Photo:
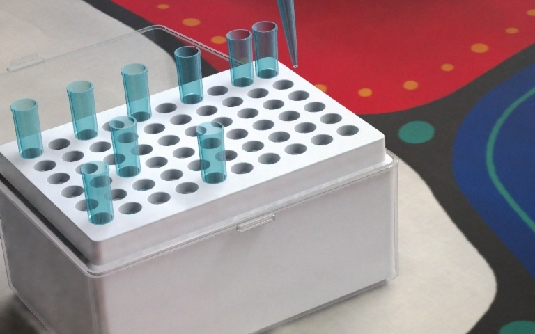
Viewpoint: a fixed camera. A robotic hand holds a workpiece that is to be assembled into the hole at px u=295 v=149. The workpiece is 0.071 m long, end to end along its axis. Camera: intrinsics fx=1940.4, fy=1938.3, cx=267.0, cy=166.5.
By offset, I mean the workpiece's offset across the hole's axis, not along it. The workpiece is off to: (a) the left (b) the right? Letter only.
b
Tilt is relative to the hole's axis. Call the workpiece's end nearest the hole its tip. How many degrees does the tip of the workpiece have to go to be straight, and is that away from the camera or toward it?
3°, toward the camera
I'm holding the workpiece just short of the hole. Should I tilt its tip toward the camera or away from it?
Toward the camera.
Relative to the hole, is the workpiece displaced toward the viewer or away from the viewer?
Away from the viewer
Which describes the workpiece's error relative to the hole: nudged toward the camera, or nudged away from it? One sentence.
It's nudged away from the camera.
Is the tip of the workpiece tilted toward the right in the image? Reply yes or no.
yes
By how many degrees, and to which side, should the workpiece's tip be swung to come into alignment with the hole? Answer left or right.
5 degrees, left
